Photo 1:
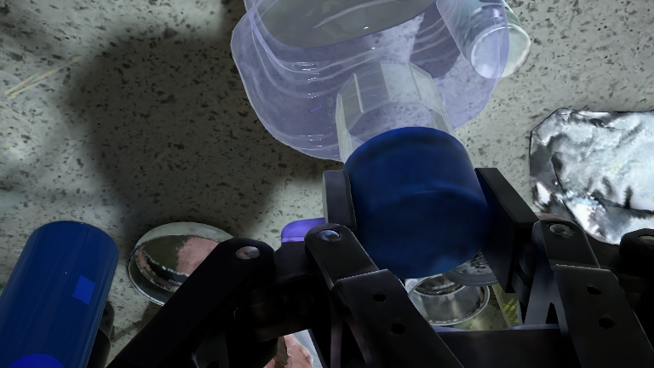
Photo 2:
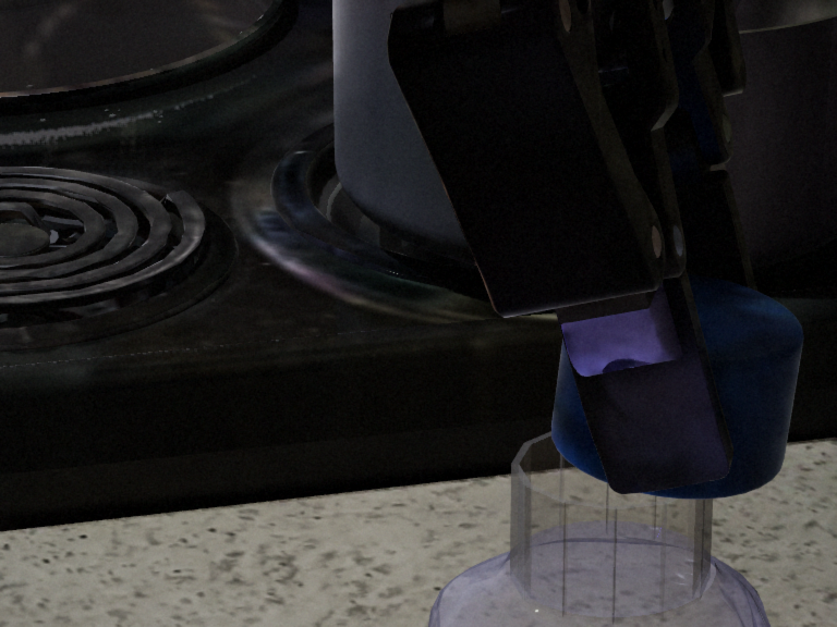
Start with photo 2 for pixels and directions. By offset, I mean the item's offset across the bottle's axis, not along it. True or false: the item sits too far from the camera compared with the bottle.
True
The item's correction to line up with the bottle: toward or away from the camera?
Toward
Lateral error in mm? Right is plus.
10 mm
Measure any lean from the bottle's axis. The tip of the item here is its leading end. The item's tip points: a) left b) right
a
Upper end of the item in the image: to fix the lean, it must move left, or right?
left
